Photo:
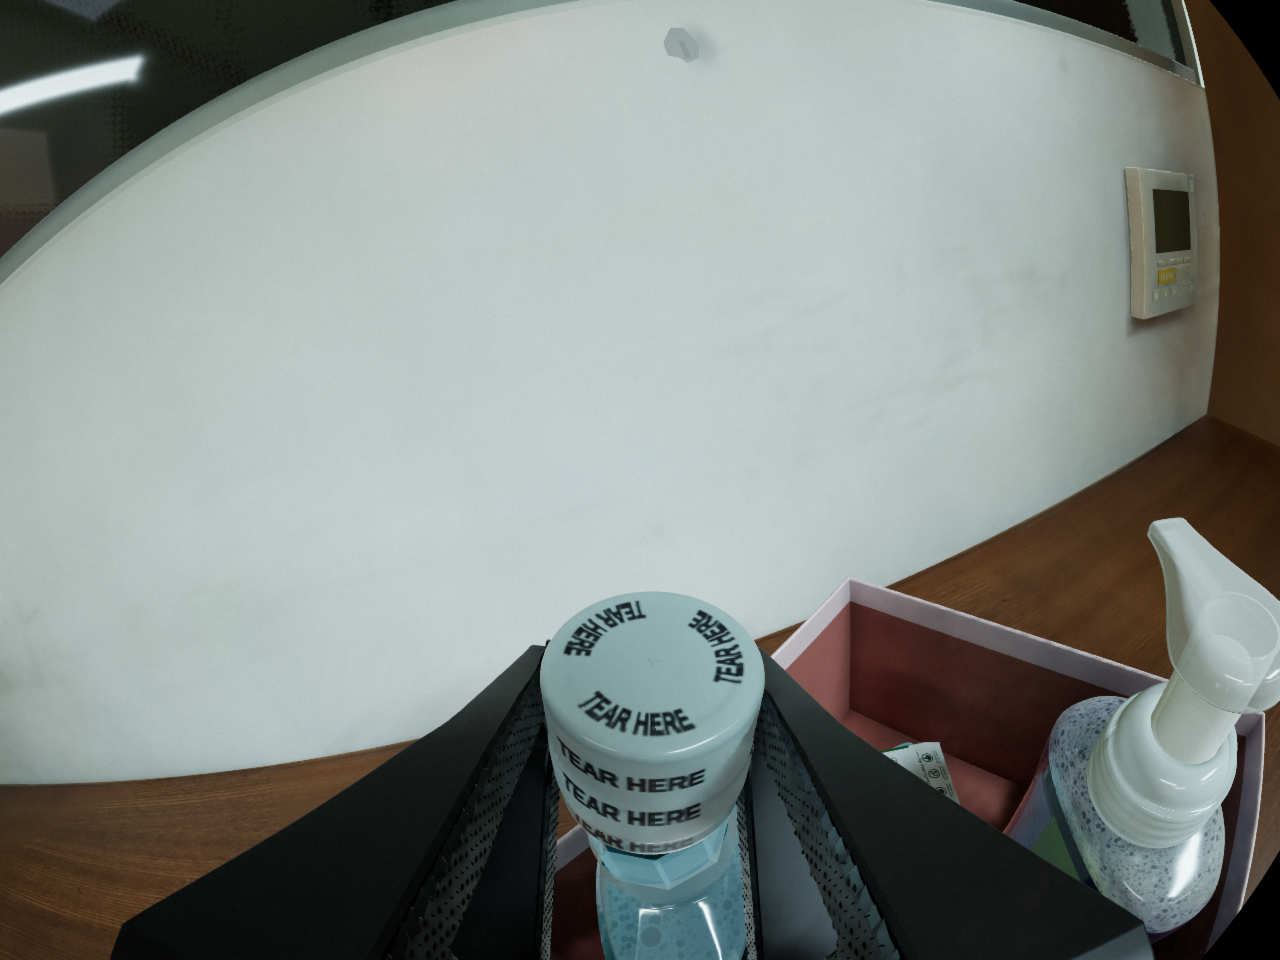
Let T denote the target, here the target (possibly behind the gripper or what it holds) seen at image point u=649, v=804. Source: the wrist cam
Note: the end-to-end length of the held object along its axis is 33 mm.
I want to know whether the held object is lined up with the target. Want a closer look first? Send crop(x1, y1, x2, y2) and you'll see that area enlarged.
crop(450, 610, 800, 960)
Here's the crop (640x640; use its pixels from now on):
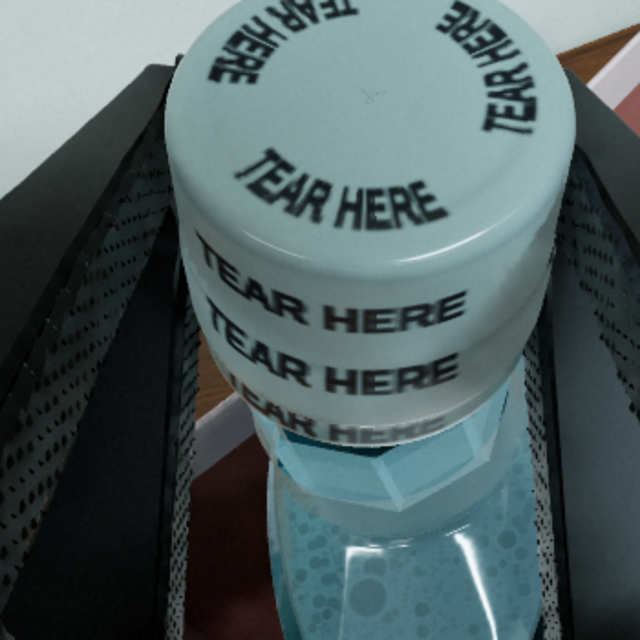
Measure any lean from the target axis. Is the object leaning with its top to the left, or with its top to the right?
Top to the right
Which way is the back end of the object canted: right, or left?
It's canted right.
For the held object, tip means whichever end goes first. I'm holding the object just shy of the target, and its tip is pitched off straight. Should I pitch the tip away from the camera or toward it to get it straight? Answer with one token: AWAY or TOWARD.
TOWARD
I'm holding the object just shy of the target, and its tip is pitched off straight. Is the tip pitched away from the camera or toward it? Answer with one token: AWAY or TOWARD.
AWAY
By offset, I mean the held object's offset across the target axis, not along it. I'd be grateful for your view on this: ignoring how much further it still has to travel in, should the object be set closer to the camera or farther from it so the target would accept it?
closer
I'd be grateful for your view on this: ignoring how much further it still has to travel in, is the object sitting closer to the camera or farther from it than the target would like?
farther
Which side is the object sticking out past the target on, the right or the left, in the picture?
right
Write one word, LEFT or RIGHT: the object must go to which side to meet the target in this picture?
LEFT
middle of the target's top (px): (364, 355)
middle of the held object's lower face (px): (366, 305)
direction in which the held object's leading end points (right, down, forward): [0.01, 0.86, 0.51]
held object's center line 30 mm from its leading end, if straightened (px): (284, 99)
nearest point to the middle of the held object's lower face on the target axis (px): (355, 335)
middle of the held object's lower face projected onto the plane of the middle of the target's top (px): (375, 325)
